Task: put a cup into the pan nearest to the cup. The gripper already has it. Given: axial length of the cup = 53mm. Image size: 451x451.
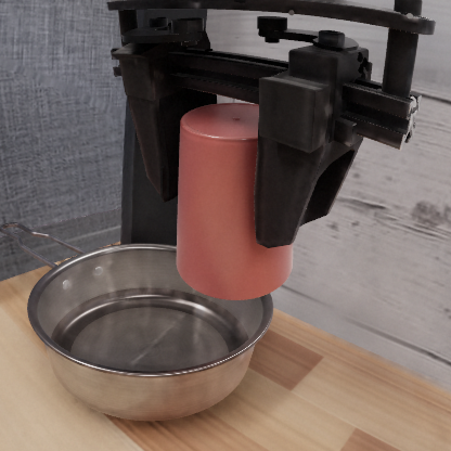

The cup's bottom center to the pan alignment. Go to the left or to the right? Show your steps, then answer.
Bottom at (234, 259), pan at (149, 294)
Gap along the axis ≈ 19.6 mm
Pushed straight in, it lands at (229, 305)
Its miss has a component of 79.9 px to the right
Scale that way ≈ 2.58 px/mm
Offset = 79.9 / 2.58 = 31.0 mm
So: left
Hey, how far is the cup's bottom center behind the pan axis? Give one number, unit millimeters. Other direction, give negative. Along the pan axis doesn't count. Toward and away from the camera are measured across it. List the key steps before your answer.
Bottom at (234, 259), pan at (149, 294)
Gap along the axis ≈ 19.6 mm
Pushed straight in, it lands at (229, 305)
Its miss has a component of 6.0 px toward the viewer
Scale that way ≈ 1.33 px/mm
Offset = 6.0 / 1.33 = 4.5 mm
So: -4.5
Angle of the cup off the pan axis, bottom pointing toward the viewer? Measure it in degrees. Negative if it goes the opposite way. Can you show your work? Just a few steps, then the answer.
If it were straight, the cup would be seen about 65° from end-on
It's seen about 50° from end-on
Its back end leans 65 - 50 = 15° toward the viewer, so its bottom points away from the viewer
So: -15
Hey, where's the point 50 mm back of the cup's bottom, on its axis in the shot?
(236, 127)
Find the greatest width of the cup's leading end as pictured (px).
116 px
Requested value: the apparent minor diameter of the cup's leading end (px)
75 px
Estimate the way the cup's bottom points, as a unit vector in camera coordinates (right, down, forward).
[0.02, 0.75, 0.66]
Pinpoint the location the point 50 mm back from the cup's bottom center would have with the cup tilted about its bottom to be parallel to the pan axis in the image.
(249, 119)
